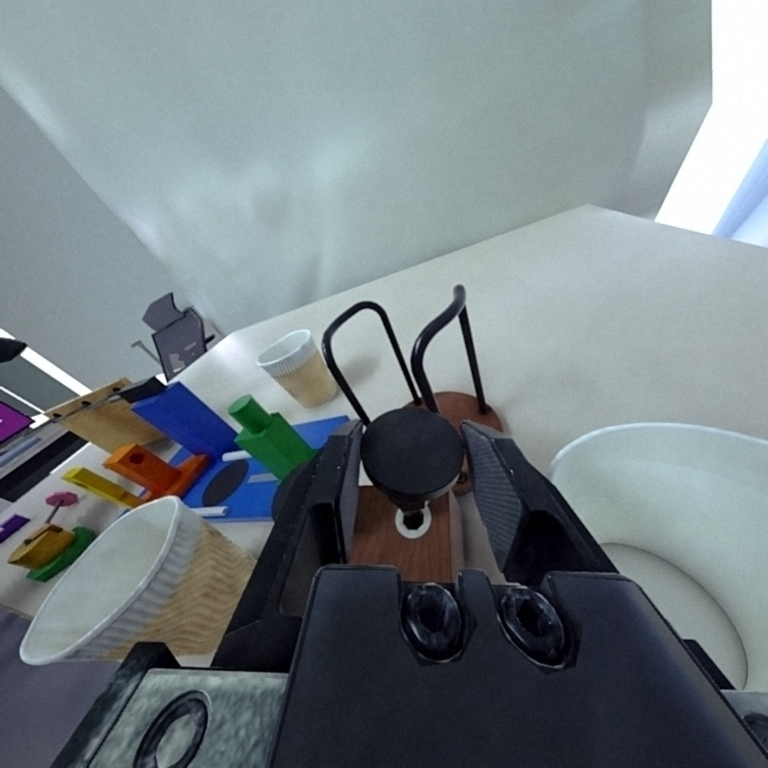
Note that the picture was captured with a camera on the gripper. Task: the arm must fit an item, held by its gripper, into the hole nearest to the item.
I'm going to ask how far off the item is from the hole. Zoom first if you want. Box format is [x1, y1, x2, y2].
[350, 450, 450, 550]
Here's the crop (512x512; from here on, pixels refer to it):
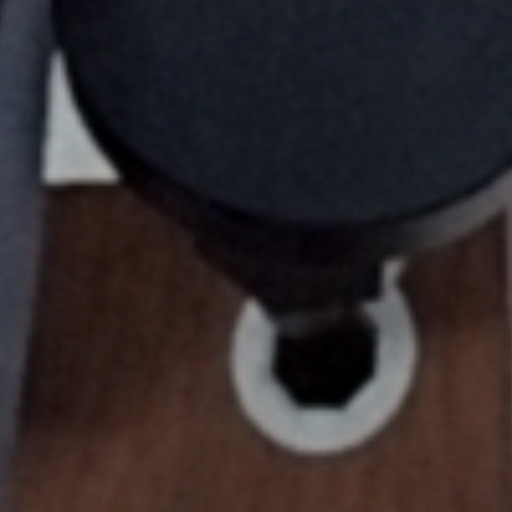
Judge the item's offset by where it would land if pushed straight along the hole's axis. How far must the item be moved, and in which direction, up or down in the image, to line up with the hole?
1.8 mm down
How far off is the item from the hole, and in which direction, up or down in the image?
1.8 mm up
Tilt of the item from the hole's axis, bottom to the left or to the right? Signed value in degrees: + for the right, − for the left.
-19
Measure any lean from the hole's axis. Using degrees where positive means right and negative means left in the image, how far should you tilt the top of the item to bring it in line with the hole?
-19°
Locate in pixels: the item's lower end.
(297, 301)
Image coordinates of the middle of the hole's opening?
(322, 346)
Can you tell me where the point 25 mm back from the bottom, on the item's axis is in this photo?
(303, 183)
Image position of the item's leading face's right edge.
(336, 300)
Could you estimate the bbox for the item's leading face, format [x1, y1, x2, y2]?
[258, 262, 337, 343]
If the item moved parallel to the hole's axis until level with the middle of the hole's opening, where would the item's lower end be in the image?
(317, 330)
